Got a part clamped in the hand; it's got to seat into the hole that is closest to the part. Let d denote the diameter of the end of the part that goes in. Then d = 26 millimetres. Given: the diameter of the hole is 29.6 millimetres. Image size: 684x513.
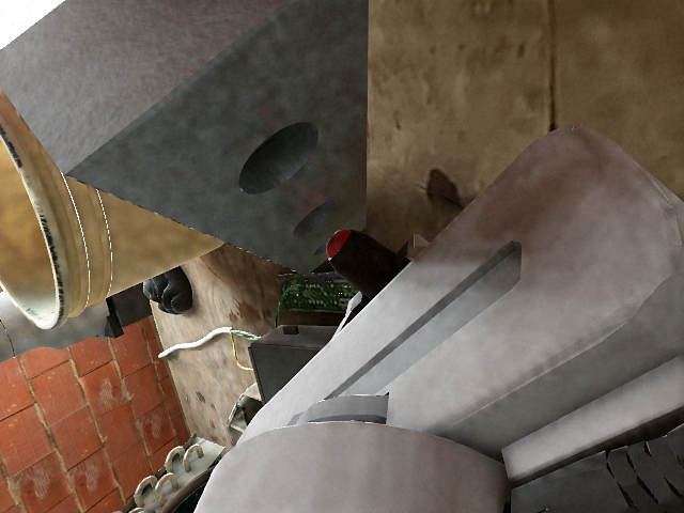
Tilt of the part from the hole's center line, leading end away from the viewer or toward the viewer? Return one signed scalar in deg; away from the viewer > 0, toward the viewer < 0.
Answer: -18

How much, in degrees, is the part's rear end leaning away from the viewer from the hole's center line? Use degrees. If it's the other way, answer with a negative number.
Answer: 18
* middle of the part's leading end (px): (330, 237)
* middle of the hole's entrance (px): (315, 218)
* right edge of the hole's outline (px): (337, 200)
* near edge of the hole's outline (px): (310, 212)
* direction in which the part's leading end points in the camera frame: [-0.80, -0.58, -0.17]
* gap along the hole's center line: 13.1 mm
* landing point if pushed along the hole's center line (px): (314, 218)
